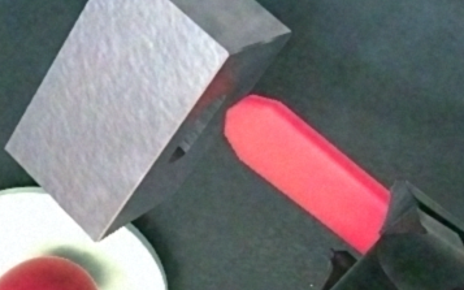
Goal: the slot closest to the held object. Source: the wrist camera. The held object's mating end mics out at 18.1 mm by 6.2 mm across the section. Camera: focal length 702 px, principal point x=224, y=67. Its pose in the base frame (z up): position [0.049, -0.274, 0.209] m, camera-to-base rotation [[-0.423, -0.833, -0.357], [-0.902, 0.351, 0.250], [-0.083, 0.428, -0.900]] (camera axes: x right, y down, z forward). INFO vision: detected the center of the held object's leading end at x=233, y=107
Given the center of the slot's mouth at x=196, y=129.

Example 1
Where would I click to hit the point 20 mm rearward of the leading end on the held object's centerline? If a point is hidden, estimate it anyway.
x=293, y=158
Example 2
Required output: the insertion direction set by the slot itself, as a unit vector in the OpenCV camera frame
[-0.72, -0.64, 0.25]
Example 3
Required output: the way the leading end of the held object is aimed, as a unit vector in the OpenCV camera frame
[-0.73, -0.62, 0.30]
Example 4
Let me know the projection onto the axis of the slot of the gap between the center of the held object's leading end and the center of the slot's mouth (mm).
3
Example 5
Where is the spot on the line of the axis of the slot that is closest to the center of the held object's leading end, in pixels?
x=204, y=136
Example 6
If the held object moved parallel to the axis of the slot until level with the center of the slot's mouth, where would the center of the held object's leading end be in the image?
x=226, y=100
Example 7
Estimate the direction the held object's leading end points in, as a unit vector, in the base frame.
[0.71, 0.52, -0.48]
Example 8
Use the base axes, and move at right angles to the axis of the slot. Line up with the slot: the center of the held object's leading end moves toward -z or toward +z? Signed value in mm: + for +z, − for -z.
6
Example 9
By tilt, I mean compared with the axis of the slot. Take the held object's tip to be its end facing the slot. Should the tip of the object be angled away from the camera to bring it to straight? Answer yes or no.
no
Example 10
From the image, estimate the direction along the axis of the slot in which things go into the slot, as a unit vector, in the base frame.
[0.75, 0.49, -0.44]
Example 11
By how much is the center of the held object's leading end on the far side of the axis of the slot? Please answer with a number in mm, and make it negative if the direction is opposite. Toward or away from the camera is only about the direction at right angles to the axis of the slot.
2
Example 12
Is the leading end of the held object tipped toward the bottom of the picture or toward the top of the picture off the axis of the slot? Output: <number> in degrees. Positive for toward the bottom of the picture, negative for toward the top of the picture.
1
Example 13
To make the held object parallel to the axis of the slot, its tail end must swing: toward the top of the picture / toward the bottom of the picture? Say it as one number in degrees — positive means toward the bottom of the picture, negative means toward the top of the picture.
1
